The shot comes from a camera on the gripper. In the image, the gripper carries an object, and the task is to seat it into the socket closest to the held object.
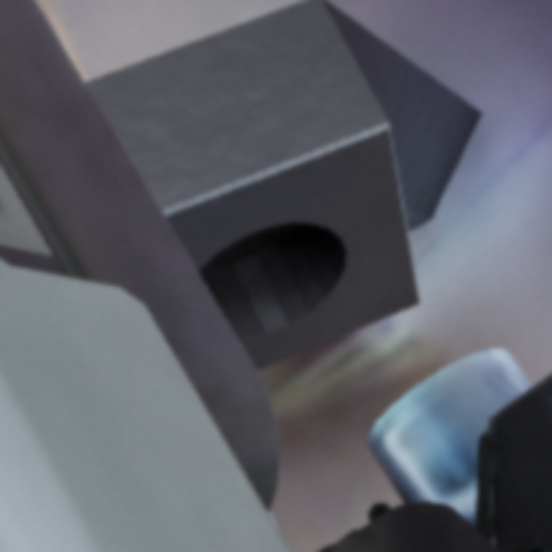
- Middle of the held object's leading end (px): (437, 400)
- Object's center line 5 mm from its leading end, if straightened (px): (457, 439)
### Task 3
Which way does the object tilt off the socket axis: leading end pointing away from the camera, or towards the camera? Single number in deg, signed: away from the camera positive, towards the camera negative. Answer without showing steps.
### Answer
-11
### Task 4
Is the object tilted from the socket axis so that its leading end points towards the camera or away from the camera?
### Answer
Towards
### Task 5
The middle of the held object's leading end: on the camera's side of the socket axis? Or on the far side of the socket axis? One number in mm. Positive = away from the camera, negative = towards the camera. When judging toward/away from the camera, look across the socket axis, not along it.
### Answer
-5.0
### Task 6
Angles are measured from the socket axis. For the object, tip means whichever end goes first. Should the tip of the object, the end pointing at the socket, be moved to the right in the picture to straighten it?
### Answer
Yes
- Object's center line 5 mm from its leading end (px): (464, 439)
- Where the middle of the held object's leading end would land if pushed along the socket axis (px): (343, 216)
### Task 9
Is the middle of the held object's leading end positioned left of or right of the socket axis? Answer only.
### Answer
Right
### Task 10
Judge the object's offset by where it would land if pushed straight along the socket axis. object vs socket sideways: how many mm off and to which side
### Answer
10.7 mm, right
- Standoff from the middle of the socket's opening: 25.7 mm
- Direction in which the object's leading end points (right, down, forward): [-0.56, -0.78, 0.28]
